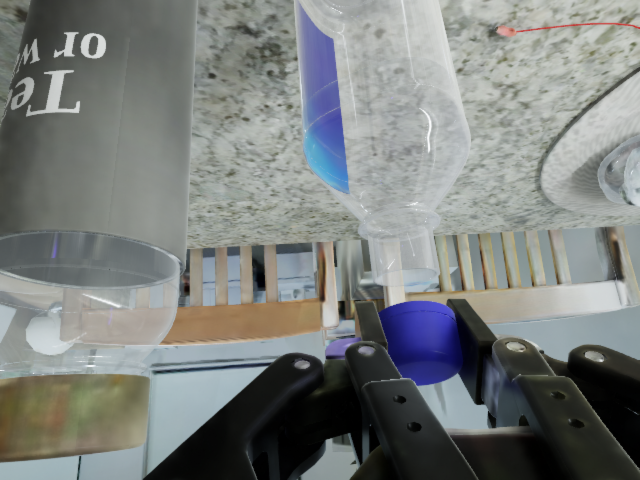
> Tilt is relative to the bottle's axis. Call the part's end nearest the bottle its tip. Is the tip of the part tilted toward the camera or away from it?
away
